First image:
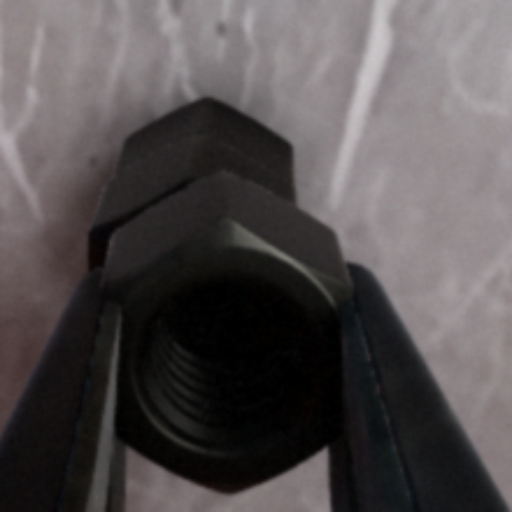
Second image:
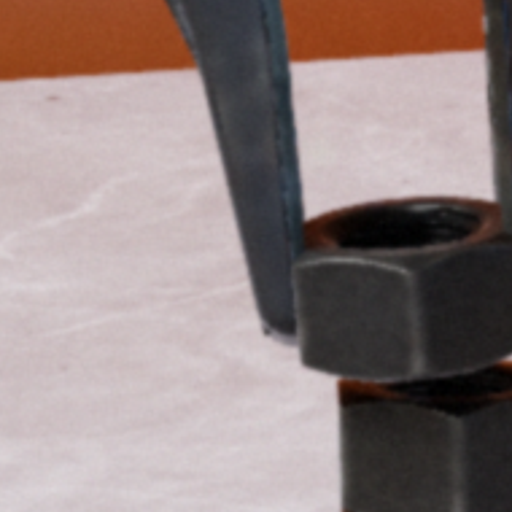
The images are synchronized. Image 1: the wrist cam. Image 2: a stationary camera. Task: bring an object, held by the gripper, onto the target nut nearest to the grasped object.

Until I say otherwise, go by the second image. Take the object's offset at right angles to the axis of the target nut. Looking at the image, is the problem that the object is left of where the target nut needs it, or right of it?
It's left of it.
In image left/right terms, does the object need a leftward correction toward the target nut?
No
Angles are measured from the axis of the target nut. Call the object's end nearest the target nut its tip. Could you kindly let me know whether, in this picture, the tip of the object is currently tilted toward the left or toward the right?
The tip is tilted toward the right.
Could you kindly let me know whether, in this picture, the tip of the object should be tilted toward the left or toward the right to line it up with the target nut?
The tip should be tilted toward the left.
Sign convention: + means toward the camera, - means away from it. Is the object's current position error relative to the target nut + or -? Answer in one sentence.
The error is +.
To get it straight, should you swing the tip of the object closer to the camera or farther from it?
closer
